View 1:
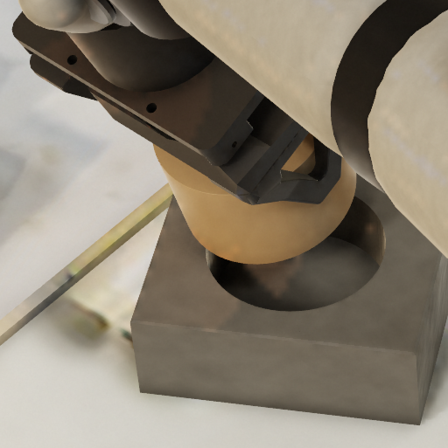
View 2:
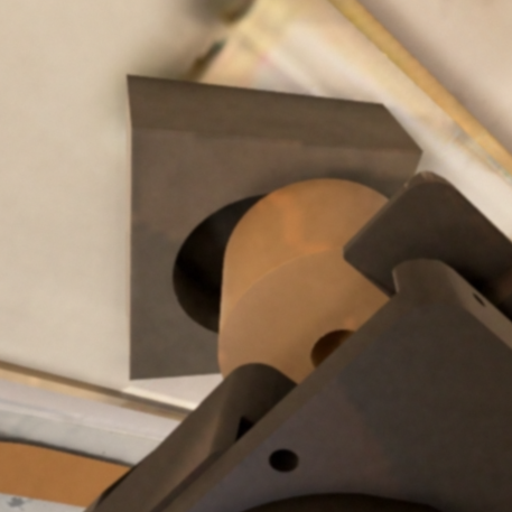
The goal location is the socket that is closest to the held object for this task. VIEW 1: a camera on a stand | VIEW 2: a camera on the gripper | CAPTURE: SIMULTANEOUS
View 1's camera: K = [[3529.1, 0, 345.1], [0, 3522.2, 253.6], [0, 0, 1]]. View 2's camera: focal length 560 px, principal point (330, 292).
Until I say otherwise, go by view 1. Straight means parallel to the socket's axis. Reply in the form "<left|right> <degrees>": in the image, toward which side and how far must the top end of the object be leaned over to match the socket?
right 10.5
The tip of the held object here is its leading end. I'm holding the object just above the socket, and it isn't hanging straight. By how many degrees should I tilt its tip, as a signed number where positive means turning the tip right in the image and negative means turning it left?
-10.5°
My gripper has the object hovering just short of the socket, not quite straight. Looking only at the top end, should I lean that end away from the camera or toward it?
Away from the camera.
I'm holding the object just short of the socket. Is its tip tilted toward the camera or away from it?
Away from the camera.
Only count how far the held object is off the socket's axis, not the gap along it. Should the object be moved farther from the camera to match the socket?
No
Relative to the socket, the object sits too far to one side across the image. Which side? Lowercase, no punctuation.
left
